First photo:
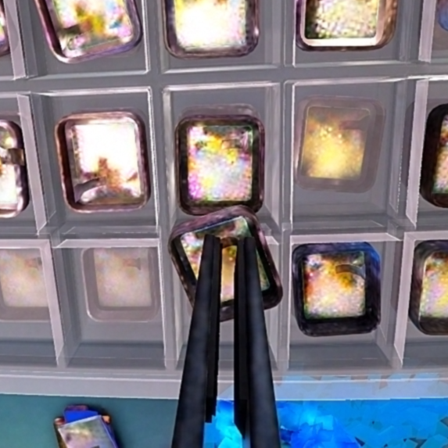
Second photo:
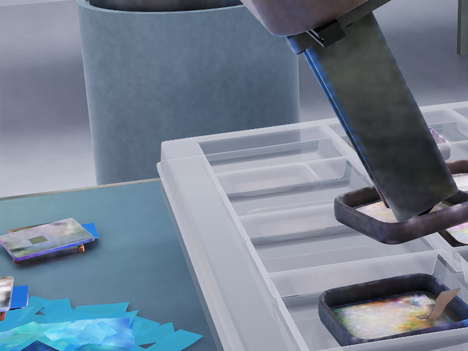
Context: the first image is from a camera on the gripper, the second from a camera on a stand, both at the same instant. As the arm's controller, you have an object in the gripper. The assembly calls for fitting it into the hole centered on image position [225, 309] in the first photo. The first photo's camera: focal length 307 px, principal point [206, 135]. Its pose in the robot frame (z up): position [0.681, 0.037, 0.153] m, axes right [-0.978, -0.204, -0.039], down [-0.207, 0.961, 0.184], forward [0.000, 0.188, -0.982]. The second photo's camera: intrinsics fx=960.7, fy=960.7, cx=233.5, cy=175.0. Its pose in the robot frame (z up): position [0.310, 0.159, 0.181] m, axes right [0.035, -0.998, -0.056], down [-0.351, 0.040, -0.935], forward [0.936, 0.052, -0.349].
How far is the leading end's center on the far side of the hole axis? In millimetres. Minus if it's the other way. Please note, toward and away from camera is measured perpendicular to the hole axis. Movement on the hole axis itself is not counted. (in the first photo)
-28
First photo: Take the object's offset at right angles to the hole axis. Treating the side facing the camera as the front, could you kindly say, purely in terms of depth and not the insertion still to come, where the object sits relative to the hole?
In front of it
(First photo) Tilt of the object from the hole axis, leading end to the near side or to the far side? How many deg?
0°
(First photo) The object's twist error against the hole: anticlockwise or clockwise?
The twist error is anticlockwise.
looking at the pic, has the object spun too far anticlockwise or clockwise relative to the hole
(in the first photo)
anticlockwise
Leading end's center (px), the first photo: [225, 258]
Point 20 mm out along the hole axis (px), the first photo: [226, 346]
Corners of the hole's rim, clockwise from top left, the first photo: [169, 244], [280, 244], [278, 370], [176, 368]
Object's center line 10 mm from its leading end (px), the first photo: [225, 272]
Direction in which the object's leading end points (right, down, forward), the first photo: [0.06, -0.19, 0.98]
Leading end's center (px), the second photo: [403, 219]
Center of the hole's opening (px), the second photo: [335, 234]
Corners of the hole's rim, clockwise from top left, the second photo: [240, 220], [394, 200], [440, 248], [267, 272]
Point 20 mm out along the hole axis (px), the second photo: [334, 186]
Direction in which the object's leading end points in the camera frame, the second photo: [0.07, 0.94, 0.33]
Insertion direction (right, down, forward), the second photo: [0.06, 0.94, 0.35]
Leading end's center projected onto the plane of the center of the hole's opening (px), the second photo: [403, 225]
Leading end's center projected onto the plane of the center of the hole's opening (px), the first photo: [225, 255]
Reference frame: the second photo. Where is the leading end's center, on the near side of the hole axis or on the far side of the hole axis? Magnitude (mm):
9 mm to the far side
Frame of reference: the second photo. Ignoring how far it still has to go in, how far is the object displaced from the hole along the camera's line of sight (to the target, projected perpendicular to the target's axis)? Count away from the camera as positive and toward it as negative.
+9 mm
